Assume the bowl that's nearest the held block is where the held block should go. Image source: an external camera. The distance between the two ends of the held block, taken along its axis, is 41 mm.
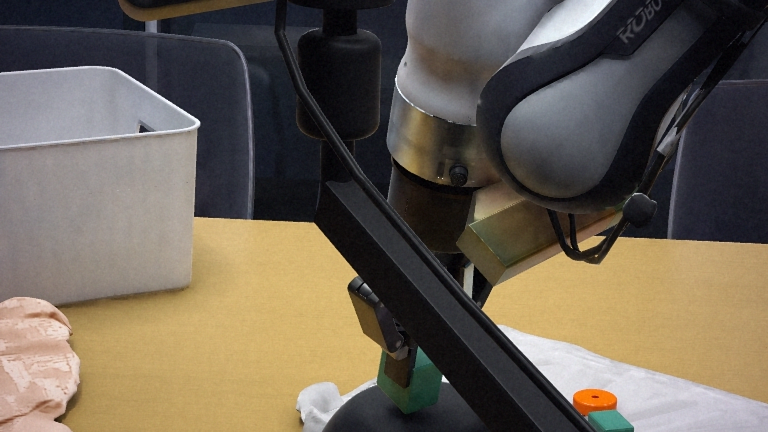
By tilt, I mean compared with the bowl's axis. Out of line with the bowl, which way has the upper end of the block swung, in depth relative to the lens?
Toward the lens

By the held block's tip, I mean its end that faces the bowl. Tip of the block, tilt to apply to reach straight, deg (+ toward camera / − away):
18°

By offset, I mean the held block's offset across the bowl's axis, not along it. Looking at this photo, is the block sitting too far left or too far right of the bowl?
It's sitting too far left.

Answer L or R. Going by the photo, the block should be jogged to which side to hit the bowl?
R

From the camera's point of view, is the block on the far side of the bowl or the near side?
The near side

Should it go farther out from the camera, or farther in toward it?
Farther out from the camera, 14.3 mm.

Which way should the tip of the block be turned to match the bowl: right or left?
Right

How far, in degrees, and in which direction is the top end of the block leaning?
7° to the right
